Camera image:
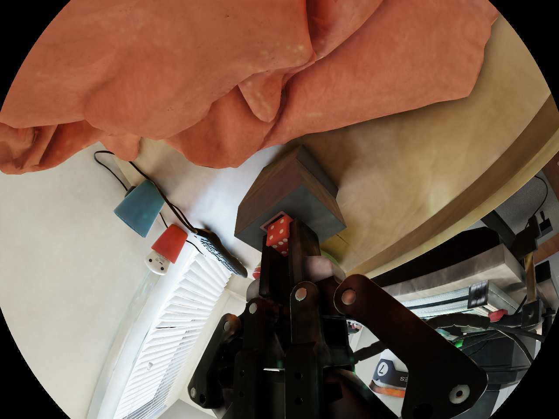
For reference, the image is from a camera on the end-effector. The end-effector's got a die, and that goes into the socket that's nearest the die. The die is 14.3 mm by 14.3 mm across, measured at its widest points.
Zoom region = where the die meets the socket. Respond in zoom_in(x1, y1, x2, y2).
zoom_in(220, 150, 320, 250)
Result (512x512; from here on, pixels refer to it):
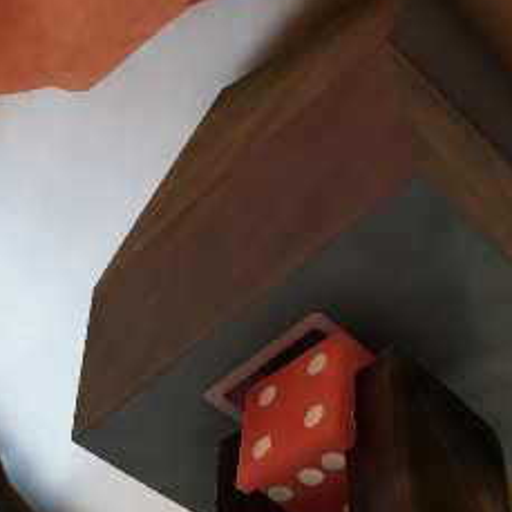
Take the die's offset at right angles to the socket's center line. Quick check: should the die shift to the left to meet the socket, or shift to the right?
It should shift to the left.
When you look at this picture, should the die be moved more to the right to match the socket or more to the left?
left
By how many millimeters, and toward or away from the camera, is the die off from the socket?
2.6 mm toward the camera.
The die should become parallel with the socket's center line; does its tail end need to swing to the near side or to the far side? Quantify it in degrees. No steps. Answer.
0°
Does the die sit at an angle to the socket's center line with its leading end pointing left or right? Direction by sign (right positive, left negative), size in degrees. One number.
6
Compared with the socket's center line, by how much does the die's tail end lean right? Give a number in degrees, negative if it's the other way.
-6
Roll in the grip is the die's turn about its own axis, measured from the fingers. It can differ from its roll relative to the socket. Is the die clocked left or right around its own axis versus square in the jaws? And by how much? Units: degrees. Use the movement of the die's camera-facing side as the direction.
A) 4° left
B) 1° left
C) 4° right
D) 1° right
A
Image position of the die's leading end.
[335, 393]
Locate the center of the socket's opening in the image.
[312, 394]
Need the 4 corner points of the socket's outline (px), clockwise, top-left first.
[220, 395], [316, 326], [403, 392], [309, 455]
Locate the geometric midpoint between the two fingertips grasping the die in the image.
[364, 437]
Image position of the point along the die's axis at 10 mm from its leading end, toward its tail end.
[332, 462]
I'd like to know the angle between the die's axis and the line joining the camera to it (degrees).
46
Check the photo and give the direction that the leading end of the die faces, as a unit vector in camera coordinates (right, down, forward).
[0.05, -0.66, 0.75]
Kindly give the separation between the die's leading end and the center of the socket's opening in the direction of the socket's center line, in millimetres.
2.6
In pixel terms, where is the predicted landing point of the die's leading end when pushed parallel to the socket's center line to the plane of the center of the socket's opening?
[333, 376]
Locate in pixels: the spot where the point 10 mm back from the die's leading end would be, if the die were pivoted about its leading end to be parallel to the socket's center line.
[342, 461]
